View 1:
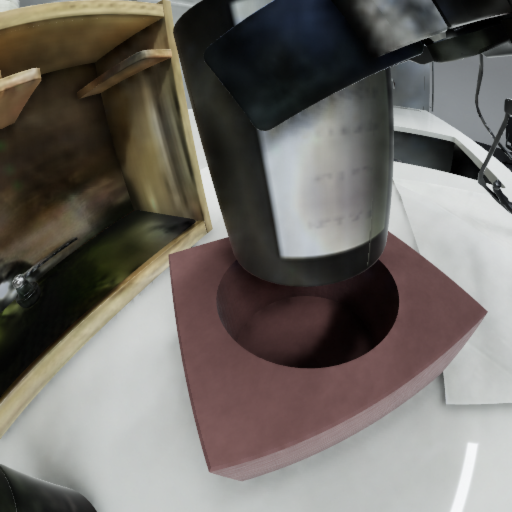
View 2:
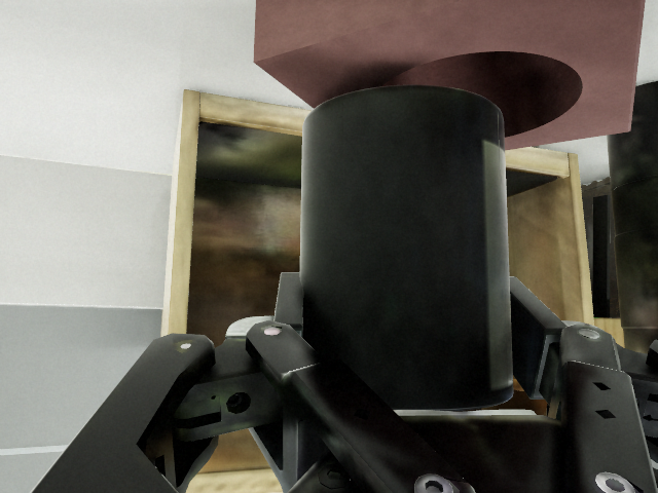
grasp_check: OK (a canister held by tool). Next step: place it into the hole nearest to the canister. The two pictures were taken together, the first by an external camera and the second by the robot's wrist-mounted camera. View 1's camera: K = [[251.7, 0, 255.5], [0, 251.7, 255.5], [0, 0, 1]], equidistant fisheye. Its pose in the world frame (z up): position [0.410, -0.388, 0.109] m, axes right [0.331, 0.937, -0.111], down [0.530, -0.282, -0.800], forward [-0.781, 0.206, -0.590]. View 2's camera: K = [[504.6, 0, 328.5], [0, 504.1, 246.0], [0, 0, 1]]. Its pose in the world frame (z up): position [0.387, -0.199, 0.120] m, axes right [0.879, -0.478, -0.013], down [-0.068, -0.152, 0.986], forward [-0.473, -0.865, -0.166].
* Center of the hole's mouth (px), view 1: (308, 285)
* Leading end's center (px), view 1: (309, 236)
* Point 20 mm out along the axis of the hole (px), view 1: (309, 236)
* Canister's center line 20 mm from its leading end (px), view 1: (305, 191)
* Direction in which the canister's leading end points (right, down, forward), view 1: [0.18, 0.80, 0.58]
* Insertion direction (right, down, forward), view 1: [0.11, 0.80, 0.59]
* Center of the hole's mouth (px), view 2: (470, 106)
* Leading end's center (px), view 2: (400, 122)
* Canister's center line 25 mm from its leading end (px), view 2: (400, 198)
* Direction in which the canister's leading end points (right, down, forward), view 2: [0.01, -1.00, 0.09]
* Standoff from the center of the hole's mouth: 0.6 cm
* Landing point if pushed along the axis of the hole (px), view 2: (400, 105)
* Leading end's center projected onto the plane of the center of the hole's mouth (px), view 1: (309, 247)
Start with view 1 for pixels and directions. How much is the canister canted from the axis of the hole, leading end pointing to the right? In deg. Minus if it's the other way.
4
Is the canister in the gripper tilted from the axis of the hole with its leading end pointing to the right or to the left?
Right
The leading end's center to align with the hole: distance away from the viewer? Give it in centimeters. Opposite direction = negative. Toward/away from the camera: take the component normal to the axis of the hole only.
-2.3
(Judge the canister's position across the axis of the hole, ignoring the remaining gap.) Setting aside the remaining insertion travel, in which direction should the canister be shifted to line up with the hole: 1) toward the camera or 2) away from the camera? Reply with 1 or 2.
1
